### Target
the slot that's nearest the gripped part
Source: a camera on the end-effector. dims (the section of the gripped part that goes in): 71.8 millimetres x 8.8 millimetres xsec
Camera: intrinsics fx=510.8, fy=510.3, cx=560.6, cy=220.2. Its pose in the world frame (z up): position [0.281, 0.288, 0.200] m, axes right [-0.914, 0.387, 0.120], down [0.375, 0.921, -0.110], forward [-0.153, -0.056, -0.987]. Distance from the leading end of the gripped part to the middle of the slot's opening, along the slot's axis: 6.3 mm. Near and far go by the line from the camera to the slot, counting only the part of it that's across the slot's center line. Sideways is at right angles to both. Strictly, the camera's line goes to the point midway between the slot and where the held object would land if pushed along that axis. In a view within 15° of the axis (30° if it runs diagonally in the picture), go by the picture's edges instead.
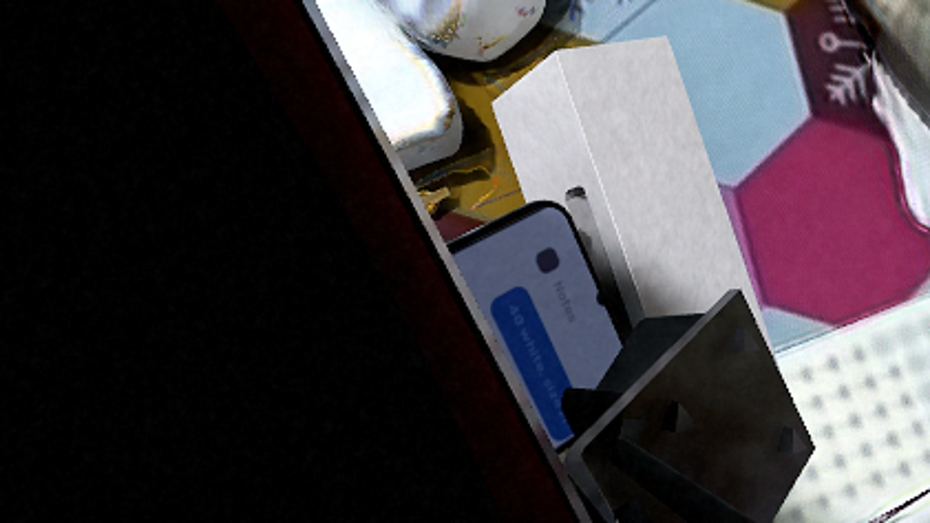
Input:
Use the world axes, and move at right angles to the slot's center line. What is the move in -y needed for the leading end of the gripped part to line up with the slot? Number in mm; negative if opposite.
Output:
-2.5
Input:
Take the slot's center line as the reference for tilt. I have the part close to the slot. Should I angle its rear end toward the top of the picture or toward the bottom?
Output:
Top
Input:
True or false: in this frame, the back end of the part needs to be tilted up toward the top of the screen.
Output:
True
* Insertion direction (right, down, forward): [0.77, -0.29, 0.56]
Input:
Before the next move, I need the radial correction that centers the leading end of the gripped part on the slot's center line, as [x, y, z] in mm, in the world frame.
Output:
[2.5, 2.5, -5.2]
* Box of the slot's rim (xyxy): [566, 186, 654, 403]
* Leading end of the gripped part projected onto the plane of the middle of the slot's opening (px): x=616, y=286
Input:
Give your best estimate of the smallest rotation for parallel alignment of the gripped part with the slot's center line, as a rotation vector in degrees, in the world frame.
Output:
[2, -15, -5]
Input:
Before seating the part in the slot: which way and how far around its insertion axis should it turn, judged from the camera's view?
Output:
counterclockwise 6°
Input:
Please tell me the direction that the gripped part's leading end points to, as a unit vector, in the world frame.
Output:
[-0.98, -0.09, -0.18]
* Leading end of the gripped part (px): x=602, y=293
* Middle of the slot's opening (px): x=609, y=296
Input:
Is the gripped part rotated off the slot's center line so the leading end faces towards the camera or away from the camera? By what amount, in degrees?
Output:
Towards, 15°
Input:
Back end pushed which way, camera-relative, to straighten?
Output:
Toward the camera.
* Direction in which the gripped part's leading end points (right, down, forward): [0.84, -0.43, 0.34]
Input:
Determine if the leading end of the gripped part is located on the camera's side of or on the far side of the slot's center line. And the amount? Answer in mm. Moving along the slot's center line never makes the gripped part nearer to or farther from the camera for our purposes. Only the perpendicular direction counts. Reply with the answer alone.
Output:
Camera's side, 6.0 mm
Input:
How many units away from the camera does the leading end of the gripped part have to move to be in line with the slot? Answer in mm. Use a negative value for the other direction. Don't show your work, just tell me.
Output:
6.0
